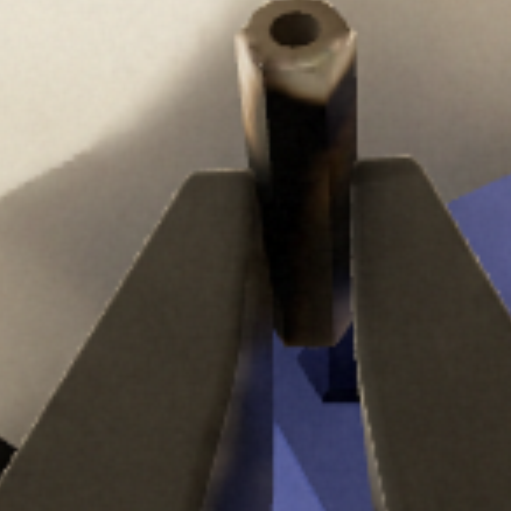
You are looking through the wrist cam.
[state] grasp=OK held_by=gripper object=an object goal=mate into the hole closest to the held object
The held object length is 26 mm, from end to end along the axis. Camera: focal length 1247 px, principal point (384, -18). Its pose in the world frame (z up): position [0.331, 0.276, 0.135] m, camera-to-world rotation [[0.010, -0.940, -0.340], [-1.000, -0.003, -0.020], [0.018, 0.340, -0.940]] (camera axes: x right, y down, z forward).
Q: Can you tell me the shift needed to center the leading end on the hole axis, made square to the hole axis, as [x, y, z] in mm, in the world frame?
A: [0.8, -2.9, -1.9]
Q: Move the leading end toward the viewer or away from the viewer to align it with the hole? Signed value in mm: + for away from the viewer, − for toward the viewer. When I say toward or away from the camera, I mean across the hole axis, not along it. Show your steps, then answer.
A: Leading end at (311, 313), hole at (354, 357)
Gap along the axis ≈ 8.7 mm
Pushed straight in, it lands at (313, 383)
Its miss has a component of 24.5 px toward the viewer
Scale that way ≈ 12.5 px/mm
Offset = 24.5 / 12.5 = 2.0 mm
Answer: 2.0
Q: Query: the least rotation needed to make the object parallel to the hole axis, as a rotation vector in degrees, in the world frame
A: [0, 0, 0]
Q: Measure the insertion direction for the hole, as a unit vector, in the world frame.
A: [-0.93, 0.00, -0.37]
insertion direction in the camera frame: [-0.02, 0.75, 0.66]
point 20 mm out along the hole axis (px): (354, 179)
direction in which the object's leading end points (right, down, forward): [-0.01, 0.75, 0.66]
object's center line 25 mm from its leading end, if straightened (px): (299, 44)
